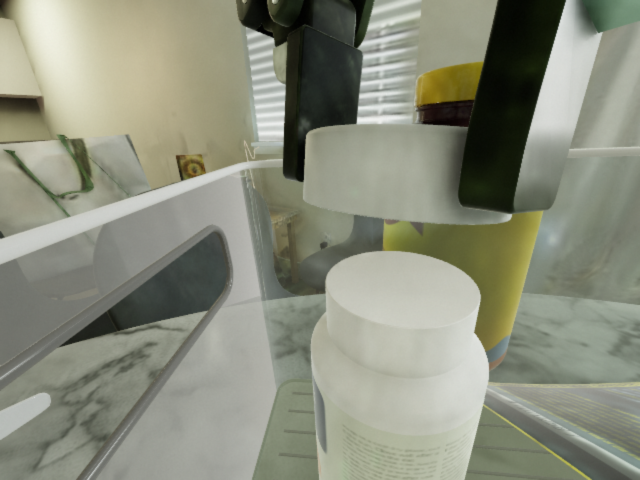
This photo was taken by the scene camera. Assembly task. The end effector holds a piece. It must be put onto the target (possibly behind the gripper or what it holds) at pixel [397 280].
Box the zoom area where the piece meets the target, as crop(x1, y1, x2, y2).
crop(210, 30, 560, 380)
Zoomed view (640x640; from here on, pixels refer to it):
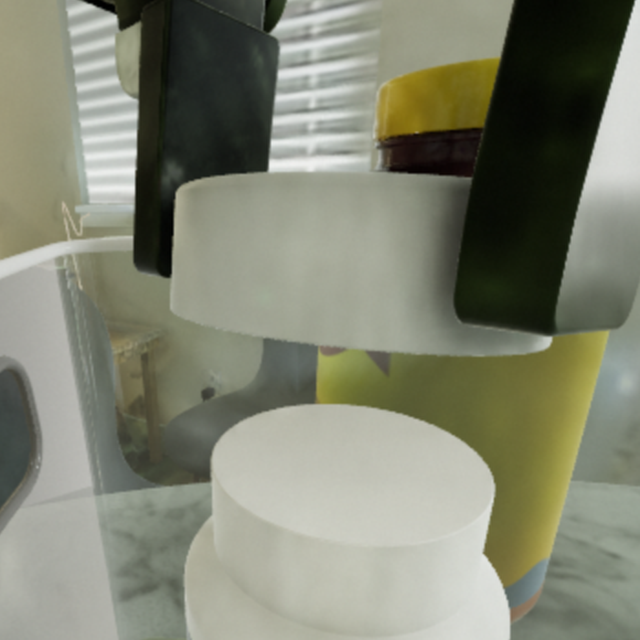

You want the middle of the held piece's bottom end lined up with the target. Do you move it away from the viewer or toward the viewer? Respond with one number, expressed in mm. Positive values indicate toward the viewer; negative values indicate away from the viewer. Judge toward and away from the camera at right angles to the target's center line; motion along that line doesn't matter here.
-2

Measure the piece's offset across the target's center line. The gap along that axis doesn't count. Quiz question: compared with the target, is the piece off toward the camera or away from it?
Toward it

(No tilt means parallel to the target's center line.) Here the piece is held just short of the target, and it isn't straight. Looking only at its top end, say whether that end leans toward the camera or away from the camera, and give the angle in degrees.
Away from the camera, 8.2°

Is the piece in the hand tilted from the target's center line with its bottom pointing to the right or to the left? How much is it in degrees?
4.0° left

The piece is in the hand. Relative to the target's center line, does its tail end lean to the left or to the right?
Right

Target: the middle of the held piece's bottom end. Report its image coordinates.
(343, 320)

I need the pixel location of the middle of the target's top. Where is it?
(343, 457)

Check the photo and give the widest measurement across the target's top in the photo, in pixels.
285

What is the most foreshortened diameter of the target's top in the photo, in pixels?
137

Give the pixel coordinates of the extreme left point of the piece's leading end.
(179, 304)

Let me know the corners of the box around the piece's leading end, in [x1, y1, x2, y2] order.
[170, 299, 549, 357]

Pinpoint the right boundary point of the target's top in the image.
(491, 471)

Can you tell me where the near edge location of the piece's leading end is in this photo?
(342, 350)

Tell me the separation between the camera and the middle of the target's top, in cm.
8.2 cm

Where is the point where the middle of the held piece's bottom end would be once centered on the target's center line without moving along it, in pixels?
(352, 316)

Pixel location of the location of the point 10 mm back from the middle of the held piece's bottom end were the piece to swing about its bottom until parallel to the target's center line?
(348, 244)

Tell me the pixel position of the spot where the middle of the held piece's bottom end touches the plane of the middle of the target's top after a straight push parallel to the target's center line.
(334, 462)
